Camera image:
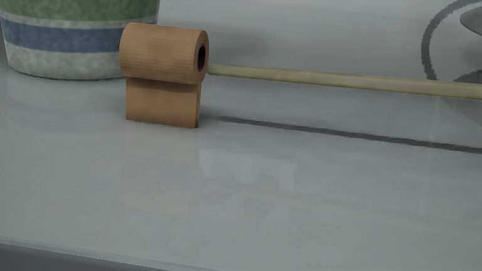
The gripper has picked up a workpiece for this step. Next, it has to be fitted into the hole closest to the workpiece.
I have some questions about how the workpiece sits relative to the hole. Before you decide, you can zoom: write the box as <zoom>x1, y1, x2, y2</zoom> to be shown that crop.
<zoom>180, 0, 300, 120</zoom>
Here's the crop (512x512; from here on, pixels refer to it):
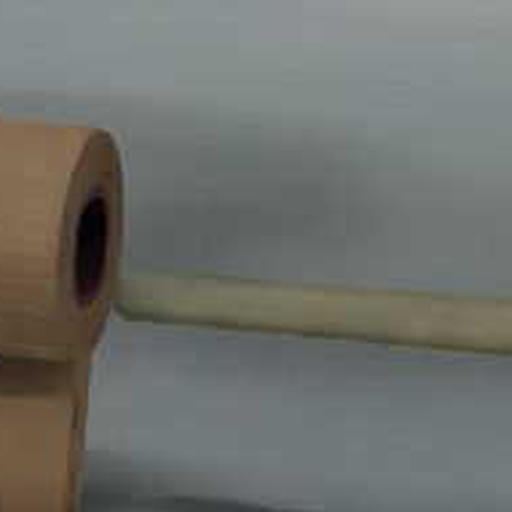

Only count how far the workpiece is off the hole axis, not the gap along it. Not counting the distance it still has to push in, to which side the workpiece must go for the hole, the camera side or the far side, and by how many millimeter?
To the camera side, 1.3 mm.

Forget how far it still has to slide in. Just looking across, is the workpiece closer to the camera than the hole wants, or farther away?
farther away

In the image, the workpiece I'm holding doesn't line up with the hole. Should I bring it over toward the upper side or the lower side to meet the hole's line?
upper

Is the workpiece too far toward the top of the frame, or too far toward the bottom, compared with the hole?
Too far toward the bottom

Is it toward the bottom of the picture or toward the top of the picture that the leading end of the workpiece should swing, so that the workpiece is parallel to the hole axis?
up

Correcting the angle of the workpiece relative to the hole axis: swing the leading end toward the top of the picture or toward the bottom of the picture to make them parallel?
up
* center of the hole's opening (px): (91, 246)
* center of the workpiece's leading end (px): (119, 293)
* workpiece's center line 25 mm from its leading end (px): (457, 323)
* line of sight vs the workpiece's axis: 74°
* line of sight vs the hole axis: 74°
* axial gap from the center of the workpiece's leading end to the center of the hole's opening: 2.2 mm
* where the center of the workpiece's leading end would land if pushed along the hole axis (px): (91, 290)
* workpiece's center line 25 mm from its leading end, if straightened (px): (456, 333)
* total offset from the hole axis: 3.4 mm
